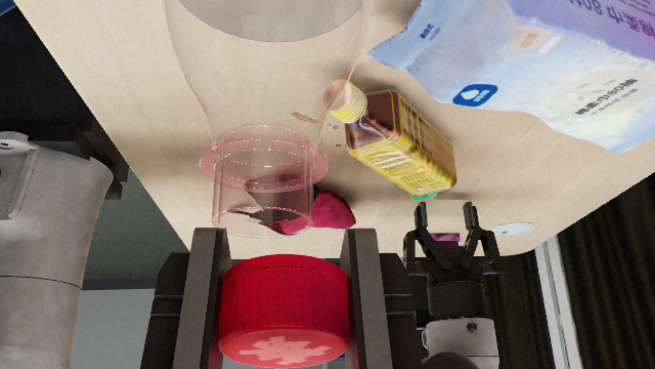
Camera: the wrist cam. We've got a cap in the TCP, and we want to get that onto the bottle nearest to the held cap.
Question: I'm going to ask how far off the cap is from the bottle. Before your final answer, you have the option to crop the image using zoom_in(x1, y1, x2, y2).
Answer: zoom_in(130, 79, 420, 369)
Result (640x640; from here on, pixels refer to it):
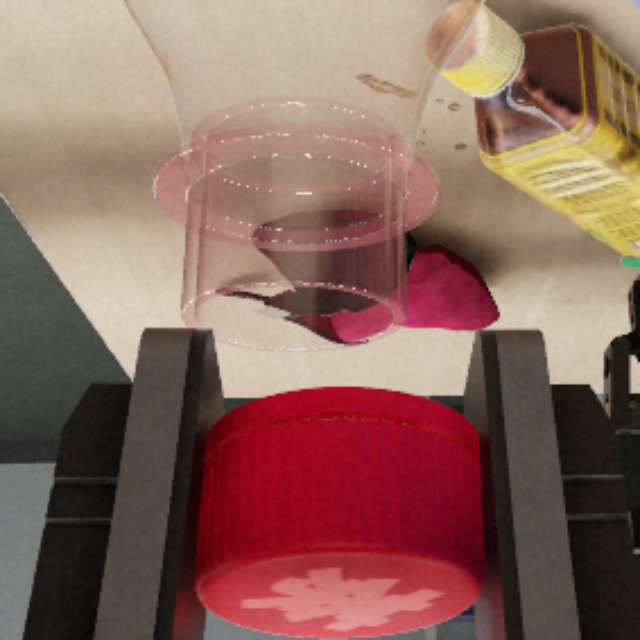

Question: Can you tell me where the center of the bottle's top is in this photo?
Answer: (294, 320)

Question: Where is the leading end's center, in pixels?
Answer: (343, 448)

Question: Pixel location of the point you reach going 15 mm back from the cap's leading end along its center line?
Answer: (341, 588)

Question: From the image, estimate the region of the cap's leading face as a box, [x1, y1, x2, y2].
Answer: [204, 384, 479, 501]

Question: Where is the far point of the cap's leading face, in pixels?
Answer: (340, 501)

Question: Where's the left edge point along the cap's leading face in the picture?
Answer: (204, 447)

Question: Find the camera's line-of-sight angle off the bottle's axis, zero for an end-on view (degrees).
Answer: 72 degrees

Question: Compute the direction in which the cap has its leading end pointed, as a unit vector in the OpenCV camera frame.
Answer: [-0.03, -0.82, 0.57]

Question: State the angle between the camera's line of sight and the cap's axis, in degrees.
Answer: 66 degrees

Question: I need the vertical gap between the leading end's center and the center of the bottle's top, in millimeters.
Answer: 14.3 mm

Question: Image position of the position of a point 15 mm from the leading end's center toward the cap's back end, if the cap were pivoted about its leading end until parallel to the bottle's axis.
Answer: (343, 595)

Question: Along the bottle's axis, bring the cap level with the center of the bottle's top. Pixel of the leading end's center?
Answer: (344, 321)

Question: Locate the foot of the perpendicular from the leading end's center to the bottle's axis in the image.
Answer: (292, 448)

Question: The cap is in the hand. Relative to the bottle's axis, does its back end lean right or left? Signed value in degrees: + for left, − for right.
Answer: +1

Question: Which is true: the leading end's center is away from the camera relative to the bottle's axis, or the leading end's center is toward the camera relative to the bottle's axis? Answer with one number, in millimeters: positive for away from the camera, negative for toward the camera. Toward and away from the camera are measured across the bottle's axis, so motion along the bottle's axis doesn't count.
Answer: +0.3

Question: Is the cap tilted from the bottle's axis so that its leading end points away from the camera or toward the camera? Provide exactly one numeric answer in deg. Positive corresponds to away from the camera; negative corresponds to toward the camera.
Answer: +13
